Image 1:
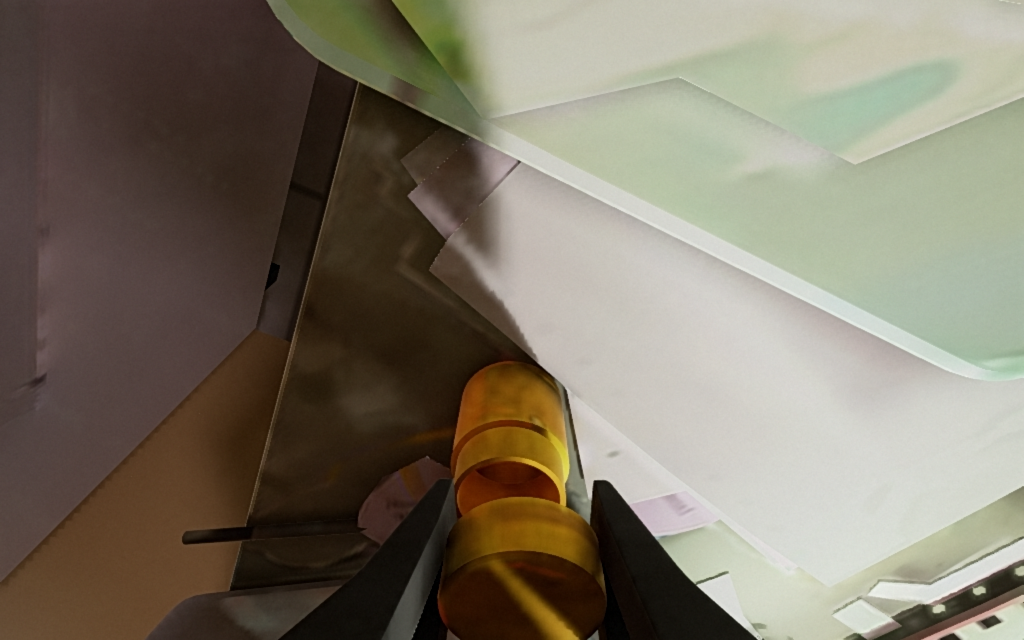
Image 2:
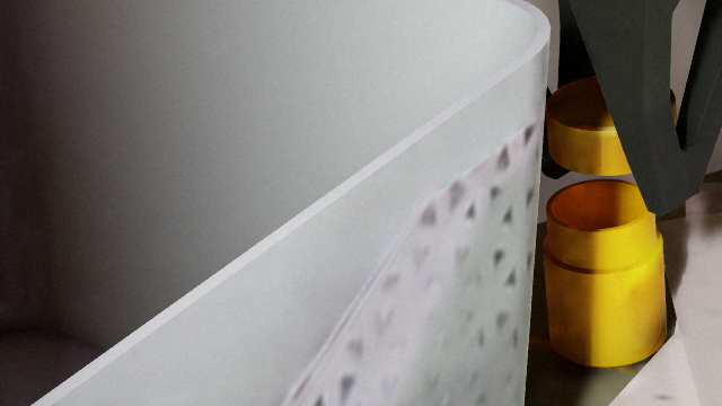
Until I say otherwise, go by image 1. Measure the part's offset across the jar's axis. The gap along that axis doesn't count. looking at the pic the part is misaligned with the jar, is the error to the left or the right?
to the right

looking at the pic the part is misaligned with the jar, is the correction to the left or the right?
to the left

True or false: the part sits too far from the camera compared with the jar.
False

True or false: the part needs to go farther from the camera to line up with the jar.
True
